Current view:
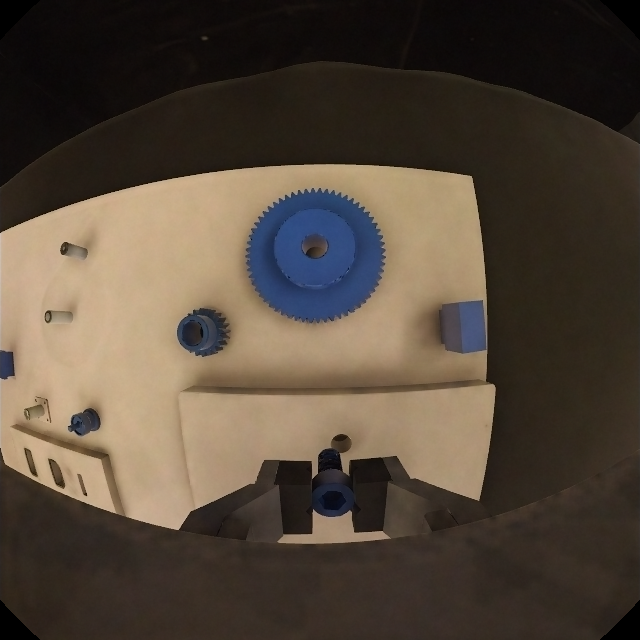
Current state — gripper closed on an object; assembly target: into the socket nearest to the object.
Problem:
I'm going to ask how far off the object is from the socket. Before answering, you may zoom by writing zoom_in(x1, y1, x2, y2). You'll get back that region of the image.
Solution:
zoom_in(240, 370, 380, 510)
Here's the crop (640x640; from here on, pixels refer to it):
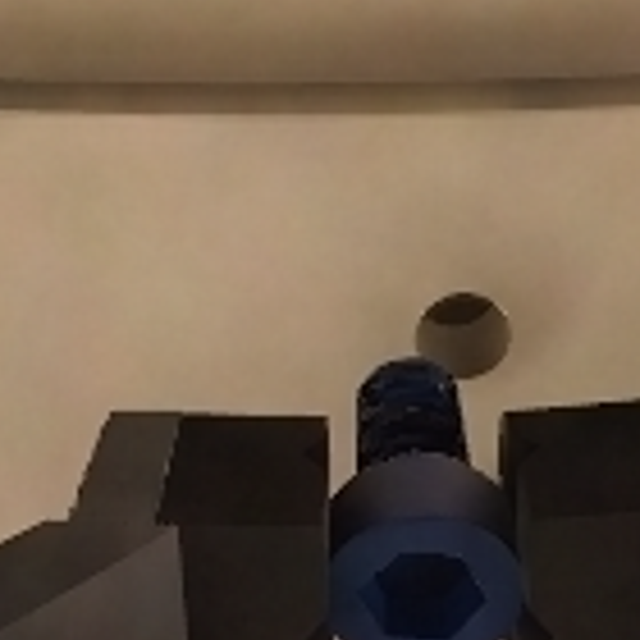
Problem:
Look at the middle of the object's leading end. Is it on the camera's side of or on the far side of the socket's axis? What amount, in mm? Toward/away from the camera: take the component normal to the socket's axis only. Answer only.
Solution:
4.9 mm to the camera's side
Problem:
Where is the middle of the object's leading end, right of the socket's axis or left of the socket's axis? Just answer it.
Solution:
left
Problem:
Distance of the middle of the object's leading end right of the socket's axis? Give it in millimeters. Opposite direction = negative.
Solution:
-5.4
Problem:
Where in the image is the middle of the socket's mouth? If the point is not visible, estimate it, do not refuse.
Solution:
[462, 337]
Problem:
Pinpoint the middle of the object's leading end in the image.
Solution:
[407, 399]
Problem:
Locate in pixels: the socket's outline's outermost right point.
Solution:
[509, 331]
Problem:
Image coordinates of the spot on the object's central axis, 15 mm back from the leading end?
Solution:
[413, 493]
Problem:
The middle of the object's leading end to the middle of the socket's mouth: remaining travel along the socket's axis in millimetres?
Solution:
22.2 mm
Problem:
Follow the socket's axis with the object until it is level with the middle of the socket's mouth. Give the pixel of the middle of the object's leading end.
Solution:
[401, 299]
